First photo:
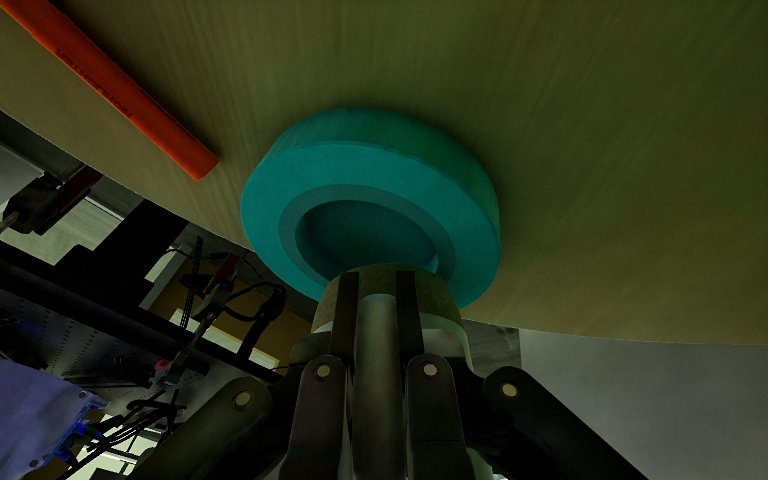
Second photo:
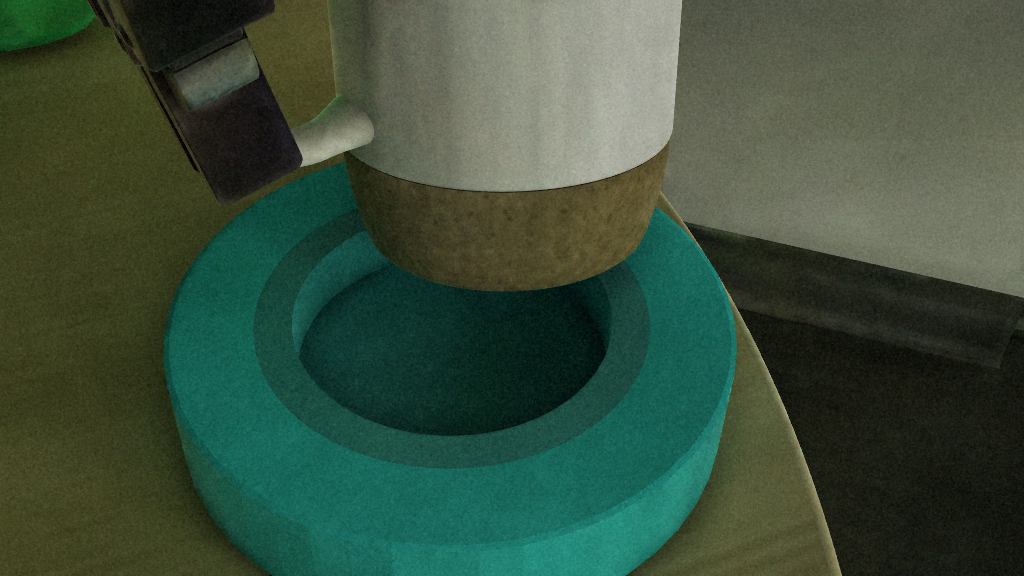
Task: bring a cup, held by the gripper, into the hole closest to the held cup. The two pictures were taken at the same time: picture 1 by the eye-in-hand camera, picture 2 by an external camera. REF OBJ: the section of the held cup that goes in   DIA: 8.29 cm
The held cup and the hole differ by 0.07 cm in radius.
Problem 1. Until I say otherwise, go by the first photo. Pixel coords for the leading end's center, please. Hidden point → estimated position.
(386, 295)
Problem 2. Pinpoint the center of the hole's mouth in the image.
(364, 255)
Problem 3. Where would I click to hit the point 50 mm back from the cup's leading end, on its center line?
(389, 380)
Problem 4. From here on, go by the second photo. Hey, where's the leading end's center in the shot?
(507, 227)
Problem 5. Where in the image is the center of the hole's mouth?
(453, 312)
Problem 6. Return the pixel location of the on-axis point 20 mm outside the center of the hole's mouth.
(452, 256)
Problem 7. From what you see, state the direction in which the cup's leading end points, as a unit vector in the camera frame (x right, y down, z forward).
[0.01, 0.87, 0.49]
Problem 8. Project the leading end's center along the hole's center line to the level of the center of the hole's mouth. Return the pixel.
(506, 254)
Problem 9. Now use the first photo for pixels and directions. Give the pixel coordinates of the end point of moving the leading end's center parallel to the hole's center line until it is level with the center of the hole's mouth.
(389, 282)
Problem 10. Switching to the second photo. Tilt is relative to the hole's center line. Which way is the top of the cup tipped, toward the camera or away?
away
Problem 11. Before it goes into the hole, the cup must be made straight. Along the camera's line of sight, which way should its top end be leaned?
Toward the camera
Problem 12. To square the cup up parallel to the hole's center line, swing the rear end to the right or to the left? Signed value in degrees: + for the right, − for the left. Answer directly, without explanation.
2
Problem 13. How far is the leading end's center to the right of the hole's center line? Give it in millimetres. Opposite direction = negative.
14.4
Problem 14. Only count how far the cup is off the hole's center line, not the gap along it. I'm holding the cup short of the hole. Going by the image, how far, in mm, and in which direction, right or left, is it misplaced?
14.4 mm, right
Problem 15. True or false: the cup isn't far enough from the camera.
False
